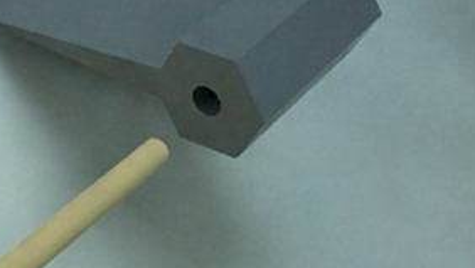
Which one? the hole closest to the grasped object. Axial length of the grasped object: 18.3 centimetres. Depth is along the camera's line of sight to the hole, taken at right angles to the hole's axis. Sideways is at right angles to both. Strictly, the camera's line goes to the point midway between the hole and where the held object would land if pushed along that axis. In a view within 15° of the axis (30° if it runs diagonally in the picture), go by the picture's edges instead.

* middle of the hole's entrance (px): (206, 101)
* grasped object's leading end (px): (157, 151)
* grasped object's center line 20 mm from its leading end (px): (79, 215)
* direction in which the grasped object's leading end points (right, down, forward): [0.57, -0.47, 0.67]
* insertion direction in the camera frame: [0.61, -0.52, 0.61]
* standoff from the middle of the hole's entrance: 11.0 mm
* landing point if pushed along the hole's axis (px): (197, 116)

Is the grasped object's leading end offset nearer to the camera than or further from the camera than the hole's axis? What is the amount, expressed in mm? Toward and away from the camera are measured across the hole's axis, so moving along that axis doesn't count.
3.8 mm further

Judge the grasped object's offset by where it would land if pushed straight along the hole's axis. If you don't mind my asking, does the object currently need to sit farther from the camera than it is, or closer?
closer

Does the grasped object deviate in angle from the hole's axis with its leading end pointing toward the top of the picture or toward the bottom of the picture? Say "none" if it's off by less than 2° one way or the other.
none

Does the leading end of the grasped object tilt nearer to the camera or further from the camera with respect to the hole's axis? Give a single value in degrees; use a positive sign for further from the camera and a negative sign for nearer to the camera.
+5

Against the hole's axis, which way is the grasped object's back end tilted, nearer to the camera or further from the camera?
nearer
